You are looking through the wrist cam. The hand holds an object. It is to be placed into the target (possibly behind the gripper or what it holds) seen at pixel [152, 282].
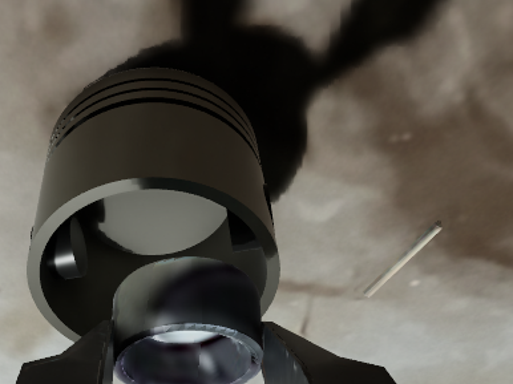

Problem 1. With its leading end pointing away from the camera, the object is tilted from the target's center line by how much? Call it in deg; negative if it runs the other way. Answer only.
-11
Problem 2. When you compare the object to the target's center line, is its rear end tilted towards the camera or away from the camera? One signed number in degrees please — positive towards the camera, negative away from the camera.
-11
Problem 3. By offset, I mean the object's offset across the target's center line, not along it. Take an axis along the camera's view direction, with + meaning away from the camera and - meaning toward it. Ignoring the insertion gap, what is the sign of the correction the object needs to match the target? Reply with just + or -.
+
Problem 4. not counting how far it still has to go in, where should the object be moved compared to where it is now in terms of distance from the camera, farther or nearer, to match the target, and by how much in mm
farther, 15 mm
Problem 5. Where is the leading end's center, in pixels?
[185, 299]
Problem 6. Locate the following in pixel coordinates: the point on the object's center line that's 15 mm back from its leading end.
[188, 363]
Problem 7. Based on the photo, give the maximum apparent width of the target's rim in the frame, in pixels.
227 px
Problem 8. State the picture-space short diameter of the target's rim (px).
166 px
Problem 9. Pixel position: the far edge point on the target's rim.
[156, 355]
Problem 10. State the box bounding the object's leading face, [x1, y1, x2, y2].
[113, 254, 258, 336]
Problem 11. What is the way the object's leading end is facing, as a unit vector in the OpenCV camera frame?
[0.01, -0.84, 0.54]
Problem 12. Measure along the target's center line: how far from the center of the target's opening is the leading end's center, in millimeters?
21 mm
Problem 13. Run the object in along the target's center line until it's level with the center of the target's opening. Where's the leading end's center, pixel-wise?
[182, 232]
